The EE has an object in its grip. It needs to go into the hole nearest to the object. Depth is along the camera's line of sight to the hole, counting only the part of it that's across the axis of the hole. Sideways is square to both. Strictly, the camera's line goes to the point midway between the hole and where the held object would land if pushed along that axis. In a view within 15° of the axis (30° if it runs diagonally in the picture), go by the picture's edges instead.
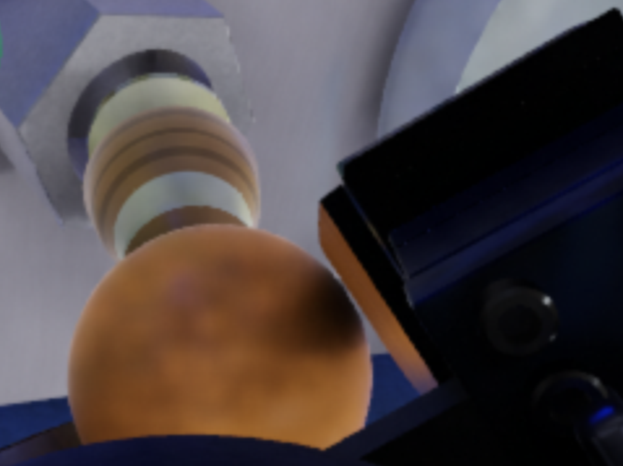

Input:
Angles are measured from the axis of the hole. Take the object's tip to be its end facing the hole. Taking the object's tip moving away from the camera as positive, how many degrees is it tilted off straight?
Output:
16°
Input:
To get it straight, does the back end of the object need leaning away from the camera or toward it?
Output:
Away from the camera
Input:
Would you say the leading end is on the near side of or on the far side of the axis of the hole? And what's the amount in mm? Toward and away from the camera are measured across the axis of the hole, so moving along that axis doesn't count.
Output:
far side, 0.3 mm
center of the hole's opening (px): (143, 126)
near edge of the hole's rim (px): (94, 76)
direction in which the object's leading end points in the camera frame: [-0.15, -0.53, 0.83]
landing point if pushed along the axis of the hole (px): (145, 125)
